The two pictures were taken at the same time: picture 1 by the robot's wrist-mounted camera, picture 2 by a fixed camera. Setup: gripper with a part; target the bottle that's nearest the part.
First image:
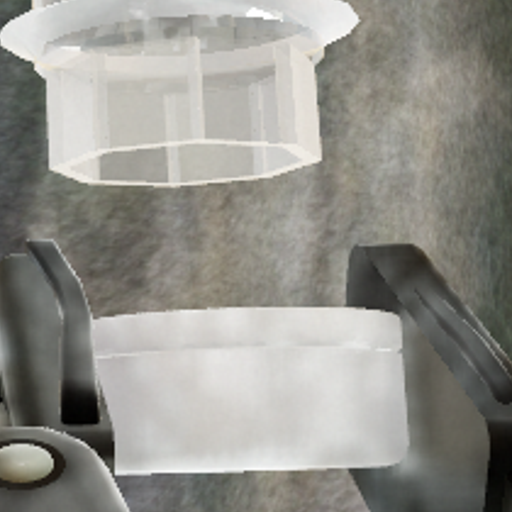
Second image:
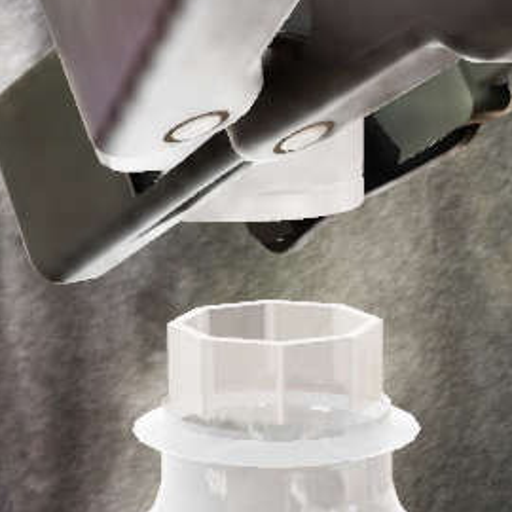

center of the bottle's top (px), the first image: [186, 165]
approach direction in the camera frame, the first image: [-0.04, -0.96, 0.27]
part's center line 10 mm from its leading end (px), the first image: [237, 443]
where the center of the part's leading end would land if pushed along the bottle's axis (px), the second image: [232, 322]
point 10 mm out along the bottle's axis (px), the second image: [273, 230]
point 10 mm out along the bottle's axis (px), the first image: [193, 282]
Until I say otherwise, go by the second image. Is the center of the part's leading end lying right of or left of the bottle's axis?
left
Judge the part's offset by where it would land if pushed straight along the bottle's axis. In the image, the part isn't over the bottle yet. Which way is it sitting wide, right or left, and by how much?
Left, 4.6 mm
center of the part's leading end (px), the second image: [231, 202]
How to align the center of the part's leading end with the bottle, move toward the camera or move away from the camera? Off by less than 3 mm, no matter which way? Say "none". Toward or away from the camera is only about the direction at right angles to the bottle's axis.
none
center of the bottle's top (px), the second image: [274, 321]
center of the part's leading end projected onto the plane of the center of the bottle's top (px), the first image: [221, 170]
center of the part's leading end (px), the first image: [230, 322]
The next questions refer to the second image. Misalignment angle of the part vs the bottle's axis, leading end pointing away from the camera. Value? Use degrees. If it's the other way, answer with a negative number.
-0.6
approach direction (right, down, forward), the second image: [0.01, 0.99, 0.12]
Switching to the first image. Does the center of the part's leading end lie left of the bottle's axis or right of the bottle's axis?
right
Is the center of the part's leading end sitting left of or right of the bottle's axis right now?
right
